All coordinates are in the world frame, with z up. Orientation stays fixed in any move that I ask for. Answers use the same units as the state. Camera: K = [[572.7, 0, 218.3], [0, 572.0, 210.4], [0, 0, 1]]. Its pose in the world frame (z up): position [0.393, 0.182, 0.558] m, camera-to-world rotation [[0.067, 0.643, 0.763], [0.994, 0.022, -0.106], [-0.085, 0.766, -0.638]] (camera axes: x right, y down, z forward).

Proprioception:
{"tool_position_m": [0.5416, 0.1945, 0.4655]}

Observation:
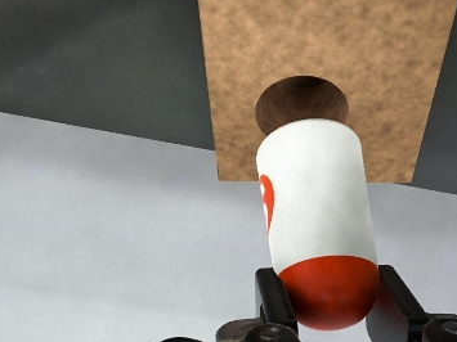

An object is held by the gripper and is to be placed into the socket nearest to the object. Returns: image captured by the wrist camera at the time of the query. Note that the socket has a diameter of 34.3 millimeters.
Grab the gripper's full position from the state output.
[0.5416, 0.1945, 0.4655]

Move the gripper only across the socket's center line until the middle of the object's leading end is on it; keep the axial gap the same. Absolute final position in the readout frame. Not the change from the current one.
[0.5512, 0.1932, 0.4655]
